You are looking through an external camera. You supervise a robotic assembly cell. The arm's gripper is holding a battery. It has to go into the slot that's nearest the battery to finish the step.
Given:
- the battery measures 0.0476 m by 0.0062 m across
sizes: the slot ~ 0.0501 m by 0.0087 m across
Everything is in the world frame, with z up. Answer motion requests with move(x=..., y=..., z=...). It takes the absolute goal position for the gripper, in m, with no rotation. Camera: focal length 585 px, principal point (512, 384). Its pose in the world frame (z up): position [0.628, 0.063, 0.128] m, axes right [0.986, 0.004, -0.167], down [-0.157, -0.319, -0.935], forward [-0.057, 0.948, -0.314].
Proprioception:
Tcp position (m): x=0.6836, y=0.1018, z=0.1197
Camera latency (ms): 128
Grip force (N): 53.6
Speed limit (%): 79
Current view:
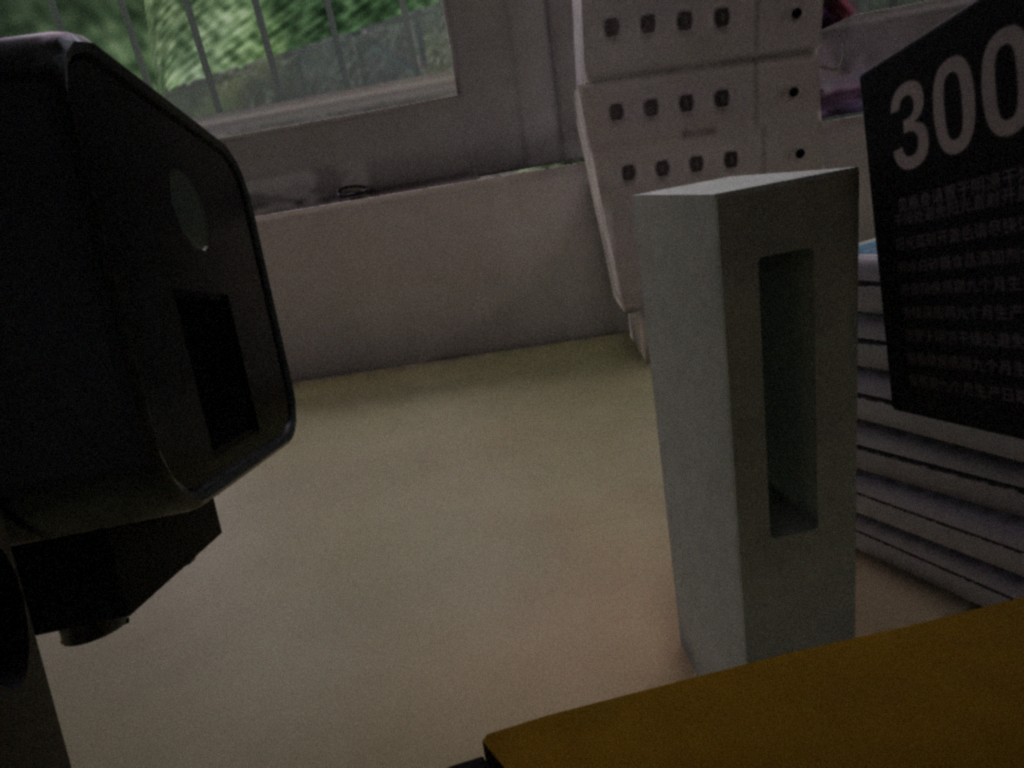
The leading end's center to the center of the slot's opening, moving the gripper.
move(x=0.6705, y=0.1064, z=0.0954)
